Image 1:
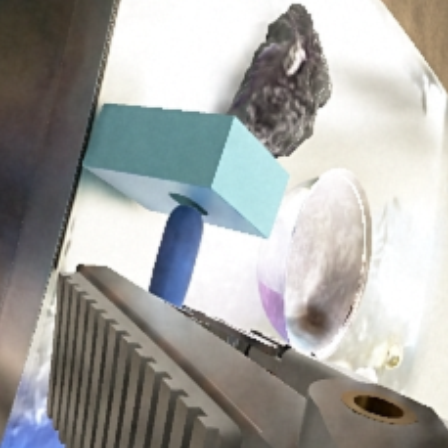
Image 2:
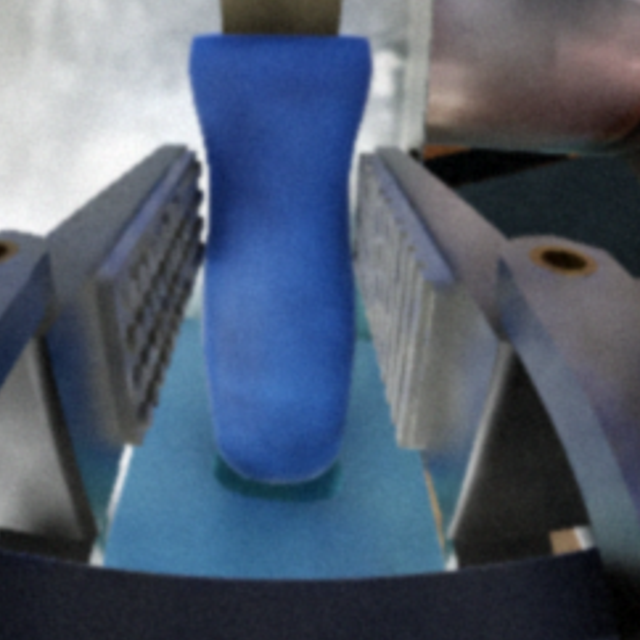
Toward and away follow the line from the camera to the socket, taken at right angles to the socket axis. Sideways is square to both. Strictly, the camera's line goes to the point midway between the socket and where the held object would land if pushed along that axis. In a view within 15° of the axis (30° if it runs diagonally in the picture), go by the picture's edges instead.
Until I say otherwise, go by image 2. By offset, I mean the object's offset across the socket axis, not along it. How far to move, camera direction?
1.8 mm away from the camera.
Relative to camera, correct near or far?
Far
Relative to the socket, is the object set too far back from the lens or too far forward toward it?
Too far forward toward the lens, 1.8 mm.
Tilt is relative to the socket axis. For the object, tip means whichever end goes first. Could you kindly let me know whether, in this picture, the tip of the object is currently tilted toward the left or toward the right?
The tip is tilted toward the right.
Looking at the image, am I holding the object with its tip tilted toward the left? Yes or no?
No
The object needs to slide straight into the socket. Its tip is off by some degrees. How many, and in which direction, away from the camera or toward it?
2 degrees, away from the camera.
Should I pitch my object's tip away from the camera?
No.
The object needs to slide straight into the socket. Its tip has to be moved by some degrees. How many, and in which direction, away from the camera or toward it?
2 degrees, toward the camera.
